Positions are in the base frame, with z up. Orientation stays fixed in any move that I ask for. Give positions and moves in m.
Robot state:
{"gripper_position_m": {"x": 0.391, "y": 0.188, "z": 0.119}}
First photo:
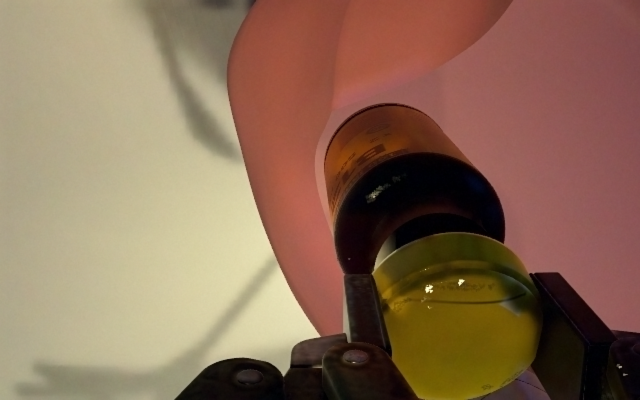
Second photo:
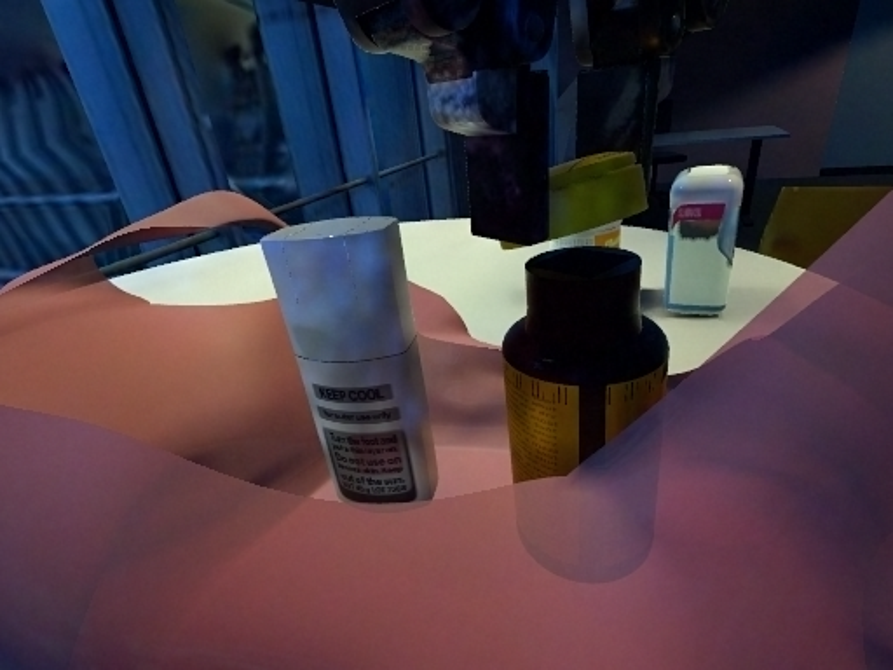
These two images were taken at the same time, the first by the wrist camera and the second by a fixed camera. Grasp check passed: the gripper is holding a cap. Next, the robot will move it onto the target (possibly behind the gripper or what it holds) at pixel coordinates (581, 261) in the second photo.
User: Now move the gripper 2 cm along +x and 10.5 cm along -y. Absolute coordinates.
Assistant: {"x": 0.411, "y": 0.083, "z": 0.119}
